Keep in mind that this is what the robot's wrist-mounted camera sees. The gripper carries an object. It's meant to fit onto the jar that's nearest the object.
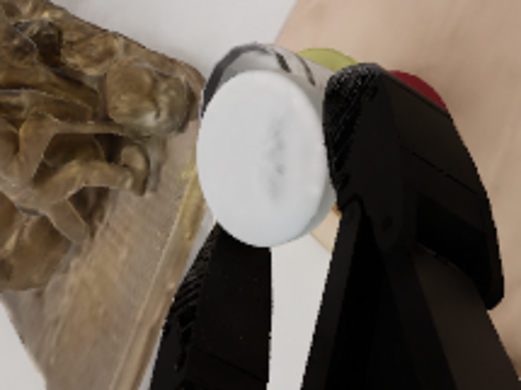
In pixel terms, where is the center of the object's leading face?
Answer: (273, 152)
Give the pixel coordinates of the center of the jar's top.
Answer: (240, 97)
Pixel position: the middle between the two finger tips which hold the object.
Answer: (295, 131)
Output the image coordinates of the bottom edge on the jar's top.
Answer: (223, 156)
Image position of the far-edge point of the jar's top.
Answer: (202, 88)
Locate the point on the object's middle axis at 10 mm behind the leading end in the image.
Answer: (255, 154)
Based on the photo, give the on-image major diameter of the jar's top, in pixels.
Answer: 118 px
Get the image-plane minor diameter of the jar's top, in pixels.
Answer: 82 px
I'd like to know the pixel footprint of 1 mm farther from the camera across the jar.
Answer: 1.6
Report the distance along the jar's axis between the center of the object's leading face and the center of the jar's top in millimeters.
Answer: 19 mm
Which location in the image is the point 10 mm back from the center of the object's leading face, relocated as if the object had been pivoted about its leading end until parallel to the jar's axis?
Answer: (255, 148)
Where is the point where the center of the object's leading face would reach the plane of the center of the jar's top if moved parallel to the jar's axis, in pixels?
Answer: (302, 158)
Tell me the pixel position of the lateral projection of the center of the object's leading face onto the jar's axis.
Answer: (211, 88)
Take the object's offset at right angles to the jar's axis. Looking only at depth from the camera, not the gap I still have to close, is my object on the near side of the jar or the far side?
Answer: It's on the near side.
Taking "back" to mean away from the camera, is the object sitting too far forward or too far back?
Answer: too far forward
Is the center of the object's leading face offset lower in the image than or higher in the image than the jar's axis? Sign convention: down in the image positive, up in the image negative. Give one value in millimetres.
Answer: +17
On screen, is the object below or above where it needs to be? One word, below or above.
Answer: below
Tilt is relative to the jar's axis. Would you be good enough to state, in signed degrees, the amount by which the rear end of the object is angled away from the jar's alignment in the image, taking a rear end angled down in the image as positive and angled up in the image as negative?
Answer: +11°
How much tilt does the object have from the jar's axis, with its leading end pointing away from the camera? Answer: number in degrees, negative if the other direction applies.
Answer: +3
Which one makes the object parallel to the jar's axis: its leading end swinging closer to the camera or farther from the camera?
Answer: Closer
